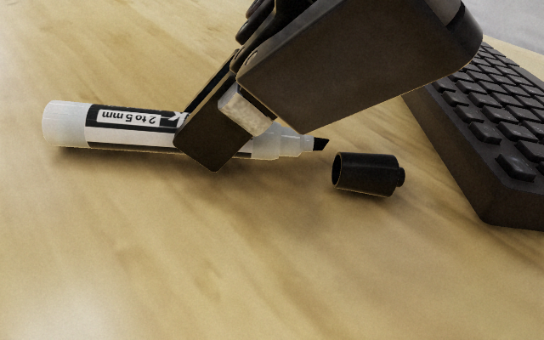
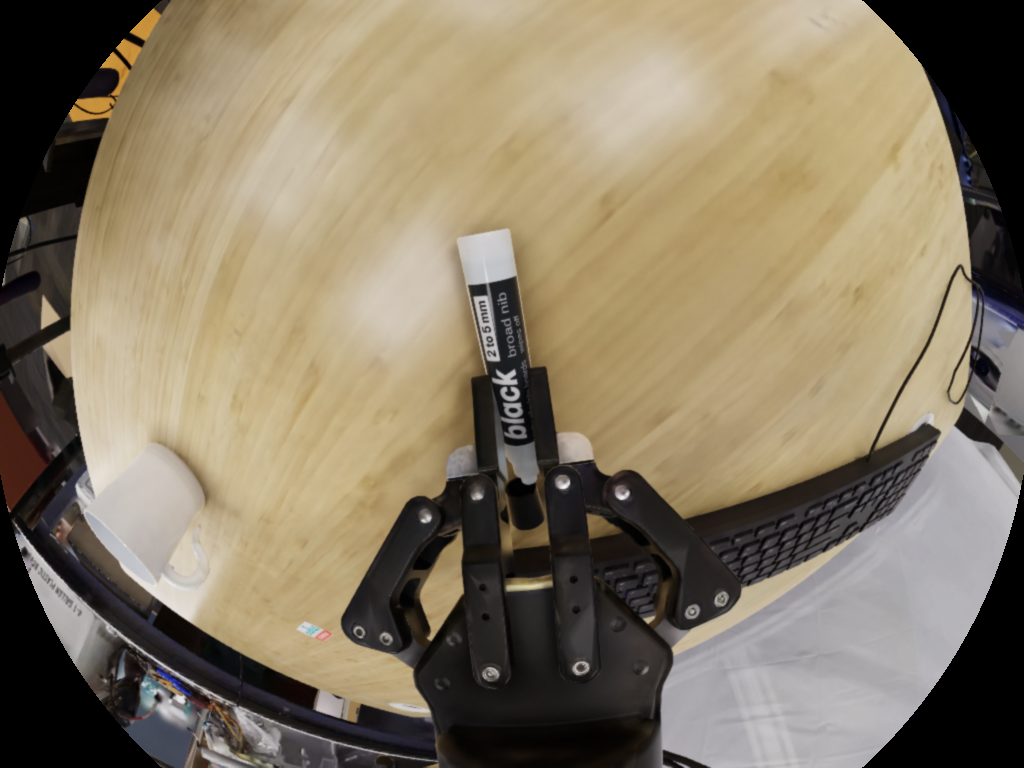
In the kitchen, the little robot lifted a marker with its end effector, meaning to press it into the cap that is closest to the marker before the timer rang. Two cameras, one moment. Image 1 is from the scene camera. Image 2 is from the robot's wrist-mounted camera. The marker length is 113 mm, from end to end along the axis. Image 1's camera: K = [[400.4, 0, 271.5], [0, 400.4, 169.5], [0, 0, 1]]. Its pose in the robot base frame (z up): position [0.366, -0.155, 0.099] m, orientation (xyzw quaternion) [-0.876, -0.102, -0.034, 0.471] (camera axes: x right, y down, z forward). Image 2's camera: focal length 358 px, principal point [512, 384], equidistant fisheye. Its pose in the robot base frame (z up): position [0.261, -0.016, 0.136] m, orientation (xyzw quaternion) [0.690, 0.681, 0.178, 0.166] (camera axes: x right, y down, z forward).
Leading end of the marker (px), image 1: [328, 143]
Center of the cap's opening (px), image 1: [336, 169]
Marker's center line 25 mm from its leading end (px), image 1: [269, 138]
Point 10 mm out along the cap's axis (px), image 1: [313, 166]
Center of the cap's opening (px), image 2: [520, 487]
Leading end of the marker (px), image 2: [531, 491]
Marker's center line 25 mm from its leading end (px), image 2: [523, 448]
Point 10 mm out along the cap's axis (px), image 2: [517, 472]
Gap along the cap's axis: 4.7 mm
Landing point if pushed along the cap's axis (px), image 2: [533, 498]
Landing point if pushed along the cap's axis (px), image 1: [339, 144]

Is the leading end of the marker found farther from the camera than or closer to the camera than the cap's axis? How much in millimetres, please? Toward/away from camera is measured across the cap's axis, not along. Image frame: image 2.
9.6 mm closer

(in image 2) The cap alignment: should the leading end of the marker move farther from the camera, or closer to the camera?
Farther

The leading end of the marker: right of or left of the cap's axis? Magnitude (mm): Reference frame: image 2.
4.8 mm right

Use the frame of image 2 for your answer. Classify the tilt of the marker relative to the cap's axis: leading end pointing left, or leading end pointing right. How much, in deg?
1° left

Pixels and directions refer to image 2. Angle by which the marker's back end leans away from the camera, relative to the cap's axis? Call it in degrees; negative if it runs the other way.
+3

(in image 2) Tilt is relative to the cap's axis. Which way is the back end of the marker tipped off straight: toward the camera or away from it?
The back end is tipped away from the camera.
